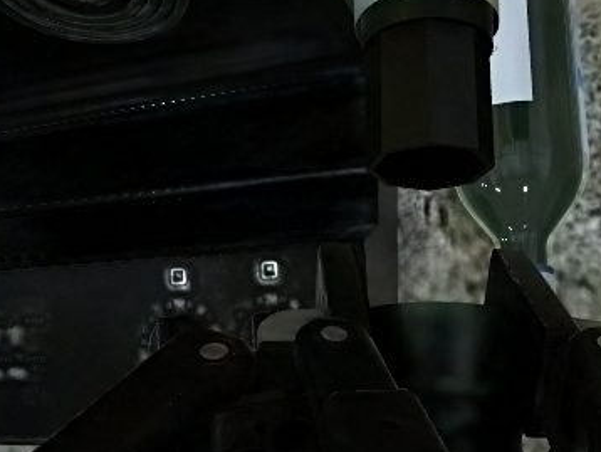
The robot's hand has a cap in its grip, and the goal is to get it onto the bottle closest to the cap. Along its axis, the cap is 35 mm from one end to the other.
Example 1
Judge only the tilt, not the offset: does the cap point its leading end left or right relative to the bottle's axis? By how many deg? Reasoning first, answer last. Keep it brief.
Leading end at (432, 318)
10 mm back along its center line: (433, 371)
If it were straight, that would be at (433, 371)
The difference has a component of 0.4 px right
At about 5.45 px/mm, that's 0.4 / 5.45 = 0.1 mm
Its tail end leans asin(0.1 / 10) = 1° that way, so its leading end points left
Answer: left, 1 degree
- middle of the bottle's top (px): (428, 168)
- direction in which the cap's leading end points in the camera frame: [0.03, -0.95, 0.32]
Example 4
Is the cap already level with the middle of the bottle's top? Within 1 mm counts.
no
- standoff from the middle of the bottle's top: 30.3 mm
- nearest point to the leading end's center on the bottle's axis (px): (432, 317)
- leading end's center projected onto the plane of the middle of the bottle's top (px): (429, 171)
